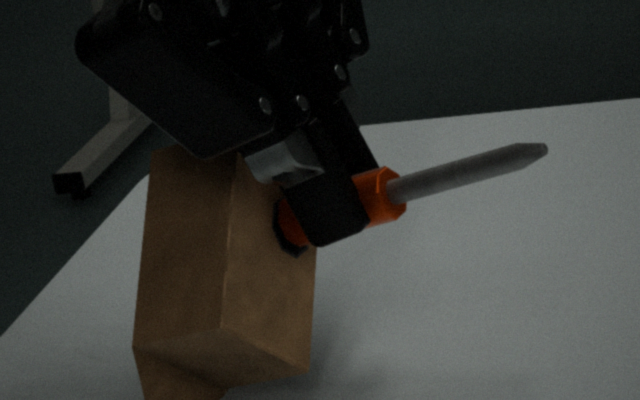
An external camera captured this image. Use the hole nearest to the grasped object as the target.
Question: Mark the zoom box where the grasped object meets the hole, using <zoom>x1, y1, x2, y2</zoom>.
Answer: <zoom>200, 90, 420, 310</zoom>
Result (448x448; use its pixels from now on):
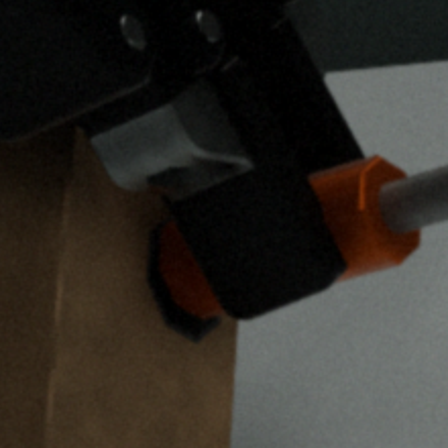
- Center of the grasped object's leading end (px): (187, 267)
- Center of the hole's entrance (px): (185, 278)
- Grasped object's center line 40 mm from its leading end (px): (393, 208)
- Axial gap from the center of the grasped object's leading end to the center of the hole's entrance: 2.2 mm
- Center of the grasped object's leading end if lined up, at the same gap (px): (196, 275)
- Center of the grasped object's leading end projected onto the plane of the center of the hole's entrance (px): (175, 270)
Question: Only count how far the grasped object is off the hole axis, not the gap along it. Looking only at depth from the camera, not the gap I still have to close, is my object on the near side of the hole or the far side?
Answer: It's on the near side.
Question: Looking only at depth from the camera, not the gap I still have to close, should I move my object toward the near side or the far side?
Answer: Toward the far side.
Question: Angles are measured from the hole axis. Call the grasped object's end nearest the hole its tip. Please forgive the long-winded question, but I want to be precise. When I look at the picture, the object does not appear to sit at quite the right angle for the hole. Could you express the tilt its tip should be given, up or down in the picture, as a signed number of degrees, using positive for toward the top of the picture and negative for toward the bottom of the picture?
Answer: +2°
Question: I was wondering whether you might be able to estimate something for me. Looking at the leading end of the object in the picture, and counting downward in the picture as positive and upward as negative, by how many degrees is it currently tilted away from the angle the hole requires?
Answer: +2°
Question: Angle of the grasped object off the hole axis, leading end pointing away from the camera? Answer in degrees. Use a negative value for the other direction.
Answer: 1
